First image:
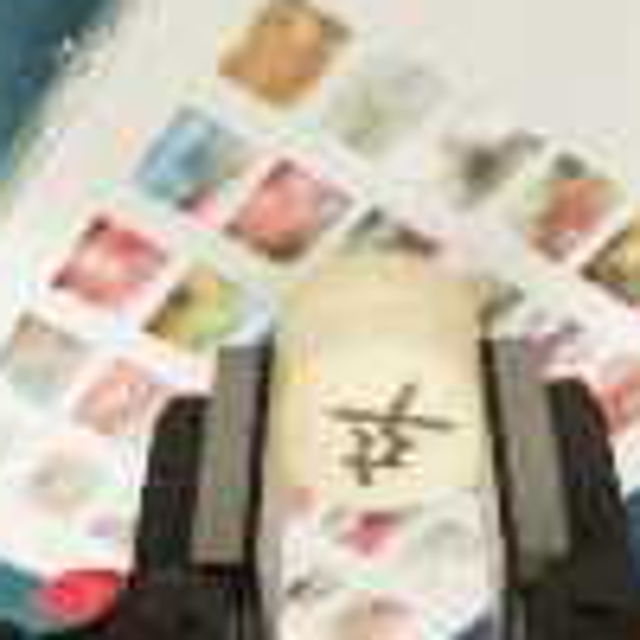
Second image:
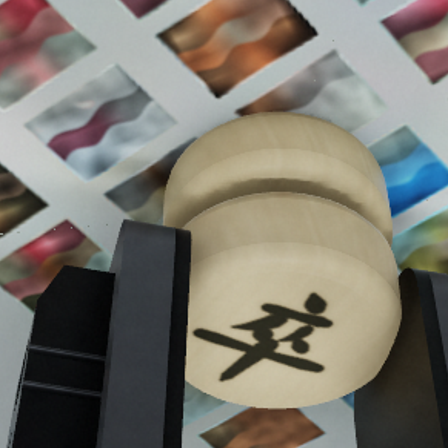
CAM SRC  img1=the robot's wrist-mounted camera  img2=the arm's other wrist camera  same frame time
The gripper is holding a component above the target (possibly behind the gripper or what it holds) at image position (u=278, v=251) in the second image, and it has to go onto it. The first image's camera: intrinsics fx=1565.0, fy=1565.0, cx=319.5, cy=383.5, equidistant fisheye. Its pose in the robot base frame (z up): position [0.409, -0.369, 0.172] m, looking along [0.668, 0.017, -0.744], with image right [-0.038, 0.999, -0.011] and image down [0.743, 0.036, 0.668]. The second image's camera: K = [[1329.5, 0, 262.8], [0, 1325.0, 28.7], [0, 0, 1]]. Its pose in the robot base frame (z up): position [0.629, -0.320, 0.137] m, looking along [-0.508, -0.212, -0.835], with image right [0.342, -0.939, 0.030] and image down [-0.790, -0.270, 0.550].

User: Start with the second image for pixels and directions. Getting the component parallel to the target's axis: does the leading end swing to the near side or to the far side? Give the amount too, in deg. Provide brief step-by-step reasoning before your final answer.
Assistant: If it were straight, the component would be seen about 44° from end-on
It's seen about 49° from end-on
Its back end leans 49 - 44 = 5° to the far side, so its leading end points to the near side
So: Far side, 5°
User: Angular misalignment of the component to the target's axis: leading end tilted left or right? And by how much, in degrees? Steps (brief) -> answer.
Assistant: Leading end at (278, 267)
10 mm back along its center line: (279, 341)
If it were straight, that would be at (281, 335)
The difference has a component of 2.7 px left
At about 9.79 px/mm, that's 2.7 / 9.79 = 0.3 mm
Its back end leans asin(0.3 / 10) = 2° that way, so its leading end points right
So: Right, 2°
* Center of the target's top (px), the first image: (378, 375)
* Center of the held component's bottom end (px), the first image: (378, 383)
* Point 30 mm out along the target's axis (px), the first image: (382, 558)
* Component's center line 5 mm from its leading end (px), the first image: (378, 408)
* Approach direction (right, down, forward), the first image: [0.01, -0.67, 0.74]
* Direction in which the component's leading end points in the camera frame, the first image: [0.02, -0.60, 0.80]
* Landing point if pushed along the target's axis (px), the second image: (277, 254)
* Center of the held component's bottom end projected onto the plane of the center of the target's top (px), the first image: (377, 372)
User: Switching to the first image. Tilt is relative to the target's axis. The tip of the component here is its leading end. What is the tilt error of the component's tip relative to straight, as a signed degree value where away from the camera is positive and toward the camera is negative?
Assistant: +5°
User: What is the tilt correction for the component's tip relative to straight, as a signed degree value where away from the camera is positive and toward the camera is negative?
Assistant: -5°
